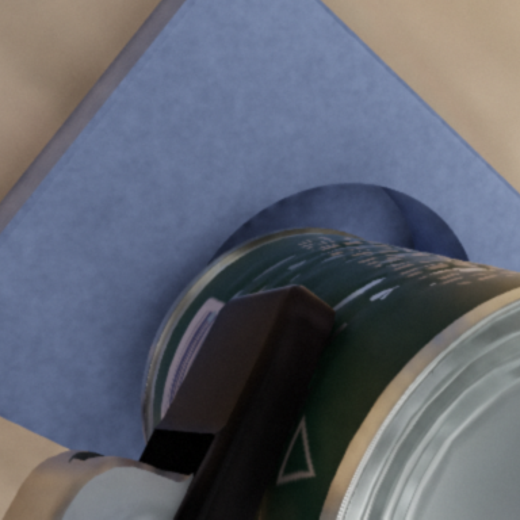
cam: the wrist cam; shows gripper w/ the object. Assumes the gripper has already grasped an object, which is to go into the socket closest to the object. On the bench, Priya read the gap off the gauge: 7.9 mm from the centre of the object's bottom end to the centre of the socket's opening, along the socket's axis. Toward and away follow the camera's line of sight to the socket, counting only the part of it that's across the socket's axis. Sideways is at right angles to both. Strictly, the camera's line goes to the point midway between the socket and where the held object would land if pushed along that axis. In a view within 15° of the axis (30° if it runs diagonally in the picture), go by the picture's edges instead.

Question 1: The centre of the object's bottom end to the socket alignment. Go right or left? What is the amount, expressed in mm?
12.9 mm right
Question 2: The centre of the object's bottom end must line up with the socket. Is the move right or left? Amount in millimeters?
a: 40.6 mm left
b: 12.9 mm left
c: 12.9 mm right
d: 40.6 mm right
c
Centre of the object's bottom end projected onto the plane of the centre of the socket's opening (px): (289, 367)
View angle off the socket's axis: 31.3°
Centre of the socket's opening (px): (340, 338)
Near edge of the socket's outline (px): (249, 219)
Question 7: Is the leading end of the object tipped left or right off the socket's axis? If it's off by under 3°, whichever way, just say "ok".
Left
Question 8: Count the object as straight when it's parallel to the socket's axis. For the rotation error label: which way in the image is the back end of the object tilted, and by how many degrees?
Right, 11.1°
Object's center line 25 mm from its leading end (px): (357, 420)
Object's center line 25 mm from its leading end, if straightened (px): (341, 442)
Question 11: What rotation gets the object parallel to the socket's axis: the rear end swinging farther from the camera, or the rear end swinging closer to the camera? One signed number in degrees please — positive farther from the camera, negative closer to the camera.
2.5
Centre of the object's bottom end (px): (300, 382)
